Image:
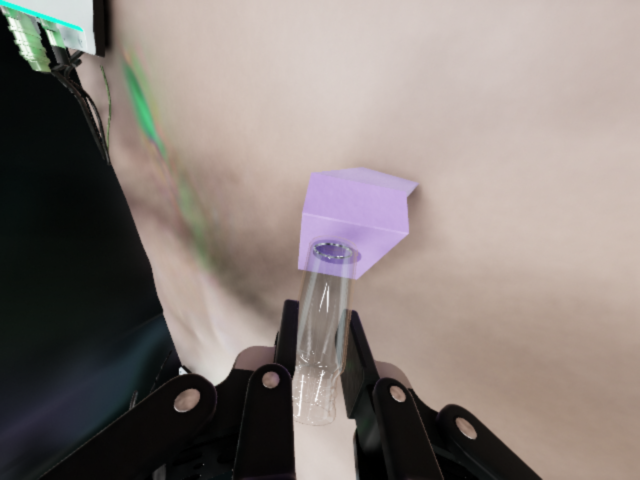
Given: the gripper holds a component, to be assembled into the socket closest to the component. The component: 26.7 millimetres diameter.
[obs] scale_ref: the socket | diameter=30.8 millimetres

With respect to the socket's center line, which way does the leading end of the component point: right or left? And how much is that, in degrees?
right, 2°

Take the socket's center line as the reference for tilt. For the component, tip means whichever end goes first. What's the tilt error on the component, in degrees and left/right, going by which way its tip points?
2° right

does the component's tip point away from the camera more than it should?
no

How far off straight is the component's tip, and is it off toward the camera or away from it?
4°, toward the camera

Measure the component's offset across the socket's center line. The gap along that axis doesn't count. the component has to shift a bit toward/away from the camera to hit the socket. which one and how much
away, 17.5 mm

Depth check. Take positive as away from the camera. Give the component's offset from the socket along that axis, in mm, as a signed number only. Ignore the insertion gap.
-17.5

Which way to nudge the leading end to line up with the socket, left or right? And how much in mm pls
right, 2.4 mm

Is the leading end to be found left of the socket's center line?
yes

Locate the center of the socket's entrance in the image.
(336, 255)

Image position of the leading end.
(333, 244)

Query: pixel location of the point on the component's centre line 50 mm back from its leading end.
(317, 345)

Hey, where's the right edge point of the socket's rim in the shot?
(361, 258)

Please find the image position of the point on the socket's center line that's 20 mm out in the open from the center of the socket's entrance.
(333, 286)

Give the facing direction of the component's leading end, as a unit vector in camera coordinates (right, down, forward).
[0.18, -0.91, 0.38]

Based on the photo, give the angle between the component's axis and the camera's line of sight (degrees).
68°

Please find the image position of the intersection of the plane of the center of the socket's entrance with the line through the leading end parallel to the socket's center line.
(334, 242)

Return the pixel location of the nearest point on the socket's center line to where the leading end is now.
(336, 257)
